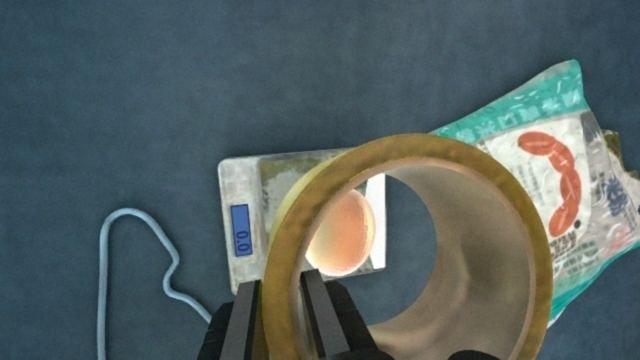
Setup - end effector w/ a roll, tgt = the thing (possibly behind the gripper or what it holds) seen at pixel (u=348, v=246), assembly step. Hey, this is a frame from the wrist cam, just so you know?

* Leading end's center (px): [366, 248]
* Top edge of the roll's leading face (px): [364, 151]
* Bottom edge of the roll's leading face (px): [369, 345]
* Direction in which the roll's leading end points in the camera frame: [-0.17, 0.01, 0.99]
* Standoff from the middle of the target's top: 14.9 mm
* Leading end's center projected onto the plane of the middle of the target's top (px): [357, 237]
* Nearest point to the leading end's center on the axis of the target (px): [357, 258]
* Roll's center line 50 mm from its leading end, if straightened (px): [423, 310]
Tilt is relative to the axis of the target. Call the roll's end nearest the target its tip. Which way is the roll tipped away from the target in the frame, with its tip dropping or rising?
dropping
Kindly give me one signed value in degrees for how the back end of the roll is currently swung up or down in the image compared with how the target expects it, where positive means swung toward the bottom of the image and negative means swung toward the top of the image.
-9°
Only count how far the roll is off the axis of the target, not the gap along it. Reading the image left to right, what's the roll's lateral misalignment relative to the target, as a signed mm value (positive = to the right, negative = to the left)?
+5.4 mm
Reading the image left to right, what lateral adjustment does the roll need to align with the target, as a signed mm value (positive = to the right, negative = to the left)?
-5.4 mm
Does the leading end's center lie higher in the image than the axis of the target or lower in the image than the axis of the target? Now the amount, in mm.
Higher, 4.9 mm
